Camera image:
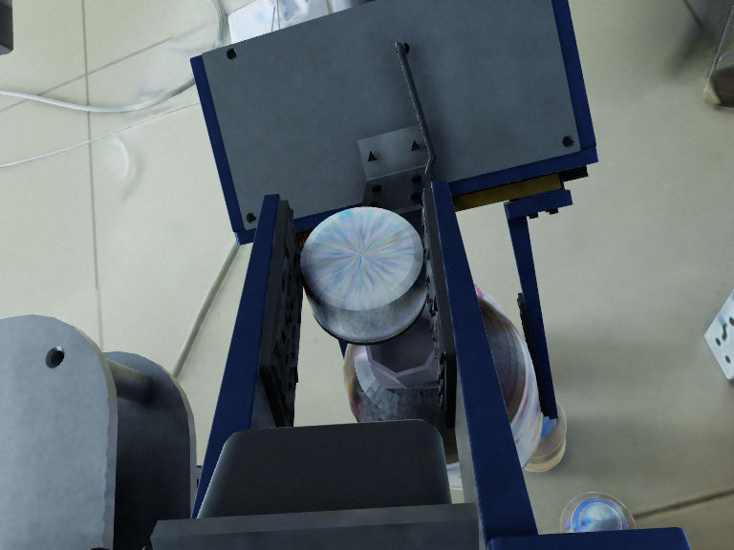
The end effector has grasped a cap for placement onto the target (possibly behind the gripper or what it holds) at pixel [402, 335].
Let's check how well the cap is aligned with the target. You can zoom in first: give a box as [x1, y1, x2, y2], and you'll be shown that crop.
[250, 180, 490, 420]
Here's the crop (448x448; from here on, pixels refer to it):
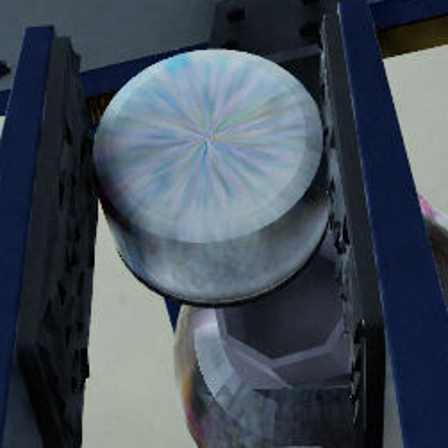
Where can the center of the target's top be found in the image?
[283, 290]
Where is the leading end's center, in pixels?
[219, 207]
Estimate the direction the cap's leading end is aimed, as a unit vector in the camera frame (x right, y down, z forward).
[0.10, 0.52, 0.85]
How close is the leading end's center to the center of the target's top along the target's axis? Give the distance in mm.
33.8 mm
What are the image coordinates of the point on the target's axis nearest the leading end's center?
[227, 222]
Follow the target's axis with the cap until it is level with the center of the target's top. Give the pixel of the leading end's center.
[276, 277]
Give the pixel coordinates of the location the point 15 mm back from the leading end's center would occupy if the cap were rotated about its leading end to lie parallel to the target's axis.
[187, 168]
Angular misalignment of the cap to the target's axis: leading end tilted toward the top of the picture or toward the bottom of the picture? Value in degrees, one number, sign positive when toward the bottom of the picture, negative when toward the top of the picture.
9
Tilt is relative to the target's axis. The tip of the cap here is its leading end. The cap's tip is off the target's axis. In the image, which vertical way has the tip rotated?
Down
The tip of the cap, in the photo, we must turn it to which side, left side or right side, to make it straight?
right
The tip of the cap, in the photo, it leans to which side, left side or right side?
left
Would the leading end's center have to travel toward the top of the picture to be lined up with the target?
no
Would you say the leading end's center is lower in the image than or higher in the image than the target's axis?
higher
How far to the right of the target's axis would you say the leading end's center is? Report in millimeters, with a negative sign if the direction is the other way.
-1.1
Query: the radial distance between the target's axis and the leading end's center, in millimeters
2.7 mm
